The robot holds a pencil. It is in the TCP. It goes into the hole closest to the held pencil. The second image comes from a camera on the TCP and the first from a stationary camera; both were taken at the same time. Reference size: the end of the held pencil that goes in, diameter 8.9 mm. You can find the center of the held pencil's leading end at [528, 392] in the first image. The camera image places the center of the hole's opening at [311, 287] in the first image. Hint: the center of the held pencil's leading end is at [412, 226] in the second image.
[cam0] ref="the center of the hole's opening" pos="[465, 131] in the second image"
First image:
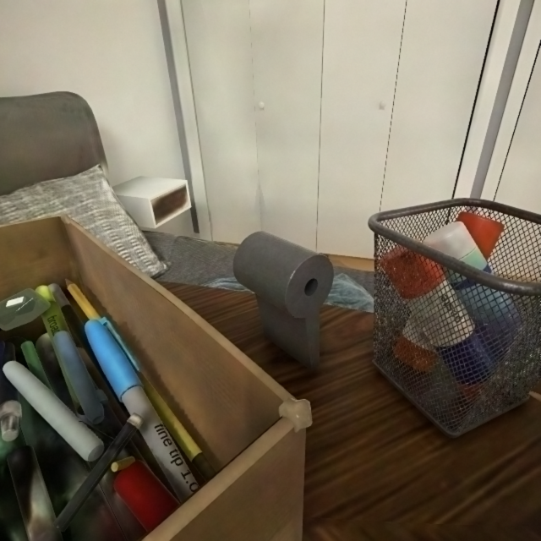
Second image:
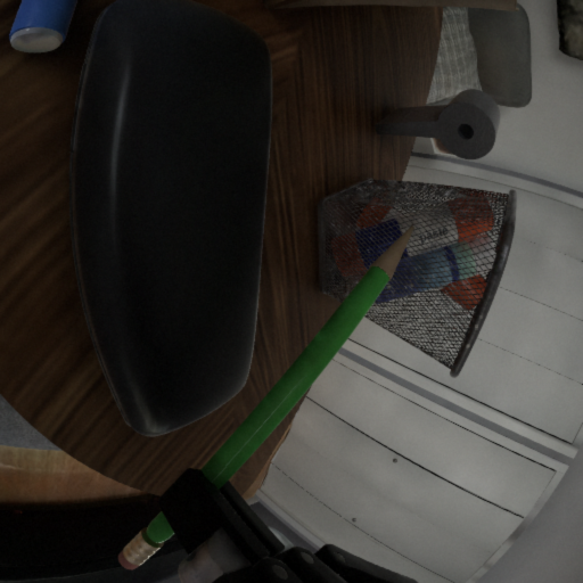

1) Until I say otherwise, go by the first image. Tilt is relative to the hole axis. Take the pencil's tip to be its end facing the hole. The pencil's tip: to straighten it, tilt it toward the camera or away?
Away, by 12.6°.
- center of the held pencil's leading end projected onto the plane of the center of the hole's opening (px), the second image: [466, 135]
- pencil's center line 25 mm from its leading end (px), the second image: [379, 273]
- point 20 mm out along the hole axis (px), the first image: [336, 300]
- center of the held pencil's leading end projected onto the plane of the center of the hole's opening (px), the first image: [314, 284]
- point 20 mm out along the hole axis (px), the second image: [460, 140]
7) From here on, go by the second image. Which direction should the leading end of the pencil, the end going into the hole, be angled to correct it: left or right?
left
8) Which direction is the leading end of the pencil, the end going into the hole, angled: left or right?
right
